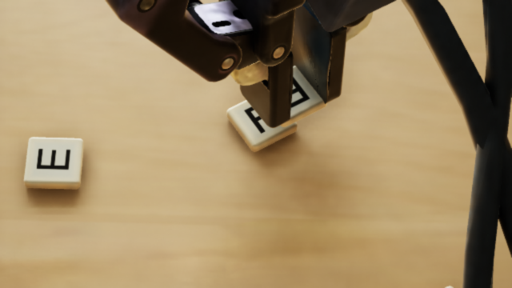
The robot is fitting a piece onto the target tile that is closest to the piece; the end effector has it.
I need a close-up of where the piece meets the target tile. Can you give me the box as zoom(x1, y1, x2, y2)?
zoom(180, 20, 370, 210)
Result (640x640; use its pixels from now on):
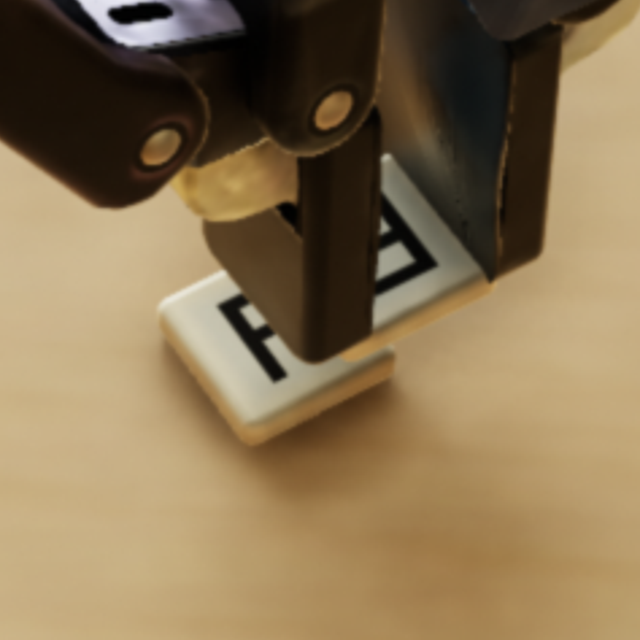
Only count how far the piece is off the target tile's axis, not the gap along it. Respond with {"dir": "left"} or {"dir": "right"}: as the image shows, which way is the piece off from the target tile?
{"dir": "right"}
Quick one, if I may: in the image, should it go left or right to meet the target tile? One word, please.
left
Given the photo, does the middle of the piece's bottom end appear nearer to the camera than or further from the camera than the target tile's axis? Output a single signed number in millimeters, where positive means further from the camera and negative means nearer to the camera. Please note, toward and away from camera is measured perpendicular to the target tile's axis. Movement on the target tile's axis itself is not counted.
4.2
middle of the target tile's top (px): (277, 327)
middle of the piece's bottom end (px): (373, 266)
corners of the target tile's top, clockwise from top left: (151, 300), (304, 224), (403, 354), (249, 433)
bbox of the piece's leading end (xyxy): [248, 164, 500, 370]
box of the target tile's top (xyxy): [151, 224, 403, 433]
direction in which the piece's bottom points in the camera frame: [-0.04, 0.54, 0.84]
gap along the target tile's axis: 7.0 mm
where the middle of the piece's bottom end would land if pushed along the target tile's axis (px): (369, 303)
